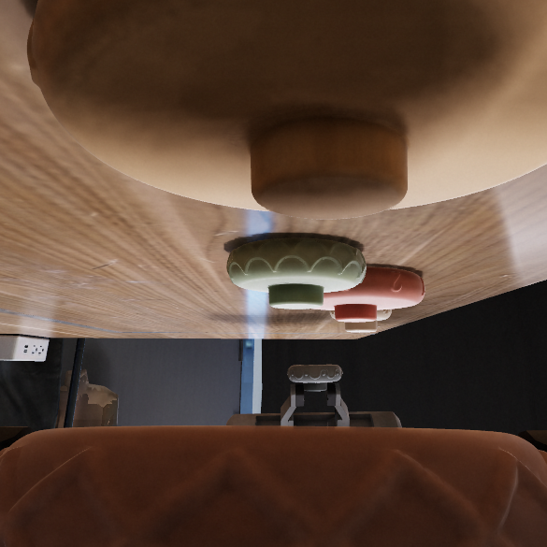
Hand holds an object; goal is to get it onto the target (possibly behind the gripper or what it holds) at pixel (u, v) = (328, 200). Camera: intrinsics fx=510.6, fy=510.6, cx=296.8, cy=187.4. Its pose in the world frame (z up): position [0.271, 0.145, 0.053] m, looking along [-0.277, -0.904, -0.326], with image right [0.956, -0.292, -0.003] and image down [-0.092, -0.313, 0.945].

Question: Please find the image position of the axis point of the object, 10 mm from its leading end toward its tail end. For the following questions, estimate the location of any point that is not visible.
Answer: (276, 512)

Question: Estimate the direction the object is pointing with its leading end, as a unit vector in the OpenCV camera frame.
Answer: [0.01, -0.89, 0.45]

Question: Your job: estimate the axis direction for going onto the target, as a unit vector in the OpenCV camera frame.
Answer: [0.00, -0.95, 0.33]

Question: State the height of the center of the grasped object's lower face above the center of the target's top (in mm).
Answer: 35 mm

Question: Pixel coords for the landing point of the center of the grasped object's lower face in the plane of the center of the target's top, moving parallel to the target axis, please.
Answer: (281, 207)

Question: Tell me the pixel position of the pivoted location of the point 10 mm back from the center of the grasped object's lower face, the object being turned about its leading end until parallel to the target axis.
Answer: (276, 510)

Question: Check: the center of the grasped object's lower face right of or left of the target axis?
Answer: Left

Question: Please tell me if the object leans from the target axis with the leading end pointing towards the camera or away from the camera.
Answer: Away

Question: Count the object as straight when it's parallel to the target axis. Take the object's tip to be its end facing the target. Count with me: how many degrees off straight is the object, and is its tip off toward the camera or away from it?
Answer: 8 degrees, away from the camera.

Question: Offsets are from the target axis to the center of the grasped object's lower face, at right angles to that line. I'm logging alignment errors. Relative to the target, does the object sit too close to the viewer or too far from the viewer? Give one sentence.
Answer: It sits too far from the viewer.

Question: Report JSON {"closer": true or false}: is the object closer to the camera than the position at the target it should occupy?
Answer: {"closer": false}

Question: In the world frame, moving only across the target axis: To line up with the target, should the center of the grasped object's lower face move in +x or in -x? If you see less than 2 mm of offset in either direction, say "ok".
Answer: +x

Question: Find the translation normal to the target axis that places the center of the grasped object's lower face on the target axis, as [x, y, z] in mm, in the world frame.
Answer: [8.7, 1.1, 0.0]

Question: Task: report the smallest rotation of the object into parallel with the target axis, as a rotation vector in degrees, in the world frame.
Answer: [8, -2, 0]

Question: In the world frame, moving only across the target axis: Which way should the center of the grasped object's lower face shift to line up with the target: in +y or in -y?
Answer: +y

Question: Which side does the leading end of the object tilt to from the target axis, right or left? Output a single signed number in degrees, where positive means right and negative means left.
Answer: 0
